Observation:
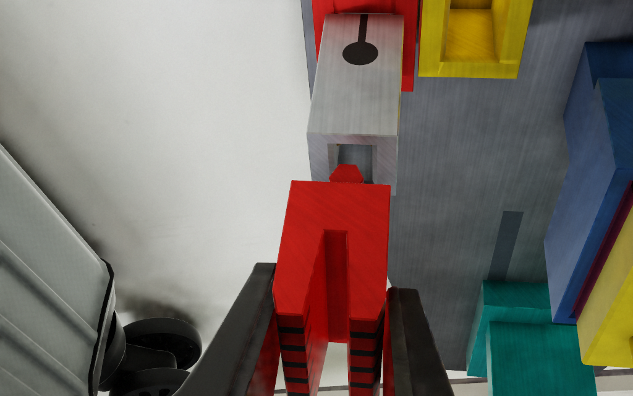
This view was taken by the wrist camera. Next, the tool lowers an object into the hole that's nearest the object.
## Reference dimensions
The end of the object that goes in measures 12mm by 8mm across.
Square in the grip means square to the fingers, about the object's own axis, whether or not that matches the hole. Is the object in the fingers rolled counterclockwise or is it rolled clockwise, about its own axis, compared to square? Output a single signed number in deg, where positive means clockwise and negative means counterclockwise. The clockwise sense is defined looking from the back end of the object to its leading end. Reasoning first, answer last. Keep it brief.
Across its leading end, its midline runs from [336, 180] to [359, 181]
Square in the fingers, that would run from [336, 180] to [359, 182]
So it's rolled about 2° counterclockwise
So: -2
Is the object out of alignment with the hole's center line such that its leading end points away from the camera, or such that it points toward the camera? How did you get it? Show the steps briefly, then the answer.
If it were straight, the object would be seen about 51° from end-on
It's seen about 46° from end-on
Its back end leans 51 - 46 = 5° toward the camera, so its leading end points away from the camera
So: away
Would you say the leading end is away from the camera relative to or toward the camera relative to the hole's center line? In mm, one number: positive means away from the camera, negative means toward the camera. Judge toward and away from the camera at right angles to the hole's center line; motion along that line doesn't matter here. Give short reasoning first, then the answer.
Leading end at [347, 181], hole at [352, 166]
Gap along the axis ≈ 2.8 mm
Pushed straight in, it lands at [348, 172]
Its miss has a component of 6.5 px away from the camera
Scale that way ≈ 2.68 px/mm
Offset = 6.5 / 2.68 = 2.4 mm
So: 2.4
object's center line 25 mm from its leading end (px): [339, 264]
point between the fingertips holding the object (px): [335, 275]
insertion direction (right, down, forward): [0.11, -0.79, 0.61]
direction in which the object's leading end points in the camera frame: [0.10, -0.73, 0.67]
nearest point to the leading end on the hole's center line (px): [351, 175]
